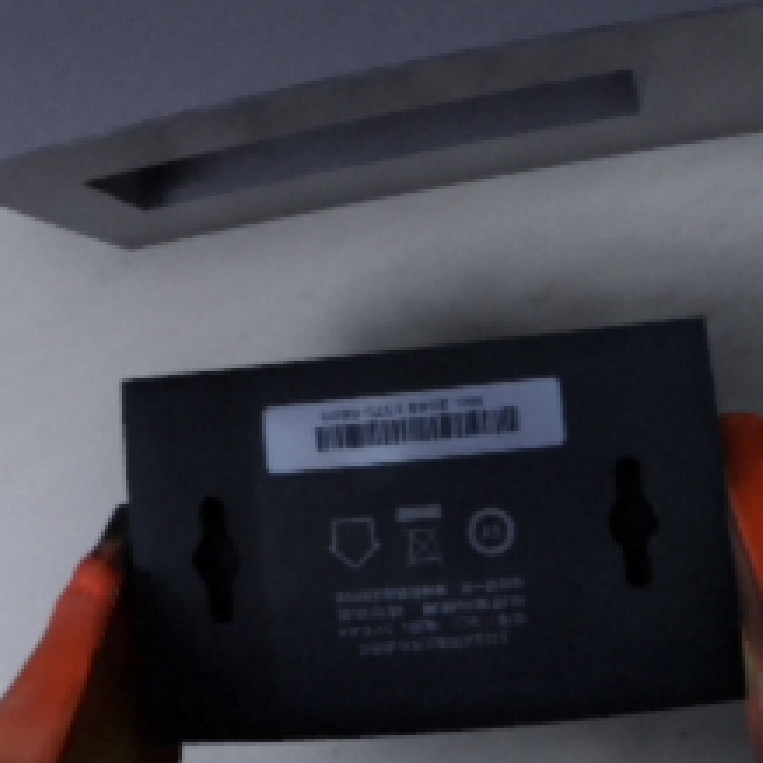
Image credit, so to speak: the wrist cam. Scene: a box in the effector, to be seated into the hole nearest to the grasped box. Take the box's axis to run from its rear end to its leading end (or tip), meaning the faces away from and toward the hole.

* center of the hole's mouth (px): [369, 141]
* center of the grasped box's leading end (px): [413, 360]
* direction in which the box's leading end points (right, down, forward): [-0.10, -0.98, 0.17]
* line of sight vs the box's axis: 81.3°
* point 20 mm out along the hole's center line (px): [389, 273]
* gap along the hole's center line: 33 mm
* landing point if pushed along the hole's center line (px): [379, 145]
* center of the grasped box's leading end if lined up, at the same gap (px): [403, 361]
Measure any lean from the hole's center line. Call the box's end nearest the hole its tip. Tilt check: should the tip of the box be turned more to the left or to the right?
left
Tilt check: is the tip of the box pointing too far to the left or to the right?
right
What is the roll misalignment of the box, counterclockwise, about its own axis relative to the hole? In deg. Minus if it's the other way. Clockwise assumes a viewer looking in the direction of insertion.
-2.8
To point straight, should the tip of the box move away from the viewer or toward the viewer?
toward
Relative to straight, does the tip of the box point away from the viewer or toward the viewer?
away
